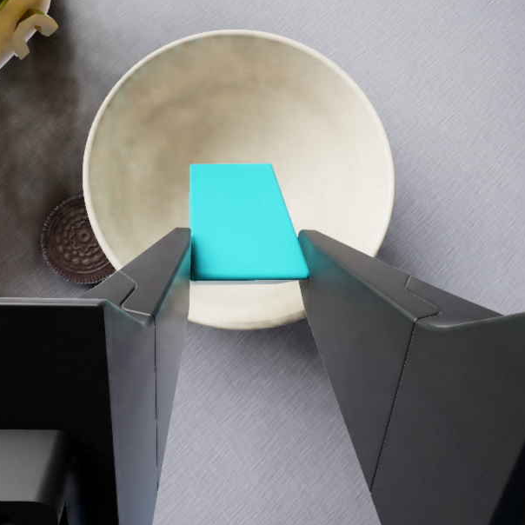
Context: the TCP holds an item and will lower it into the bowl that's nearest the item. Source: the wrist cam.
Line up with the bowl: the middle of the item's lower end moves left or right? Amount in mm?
Right, 4.5 mm

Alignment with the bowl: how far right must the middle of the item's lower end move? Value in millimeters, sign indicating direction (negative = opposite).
4.5

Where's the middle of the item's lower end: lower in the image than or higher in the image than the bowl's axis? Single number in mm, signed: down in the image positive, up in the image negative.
24.0

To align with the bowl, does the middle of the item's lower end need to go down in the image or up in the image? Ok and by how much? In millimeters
Up, 24.0 mm

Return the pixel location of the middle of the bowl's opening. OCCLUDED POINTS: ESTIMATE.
[240, 167]

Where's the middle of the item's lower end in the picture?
[232, 223]

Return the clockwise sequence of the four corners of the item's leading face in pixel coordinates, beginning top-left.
[189, 165], [271, 164], [278, 284], [190, 285]

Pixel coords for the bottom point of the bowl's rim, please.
[243, 323]

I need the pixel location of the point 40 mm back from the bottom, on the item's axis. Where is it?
[246, 192]

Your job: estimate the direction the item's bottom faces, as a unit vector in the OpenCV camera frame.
[-0.02, 0.23, 0.97]

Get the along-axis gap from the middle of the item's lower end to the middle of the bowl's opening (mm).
13.3 mm

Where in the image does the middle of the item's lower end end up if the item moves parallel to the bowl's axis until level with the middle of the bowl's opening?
[229, 229]

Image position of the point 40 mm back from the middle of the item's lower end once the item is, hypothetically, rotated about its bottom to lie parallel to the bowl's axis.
[246, 193]
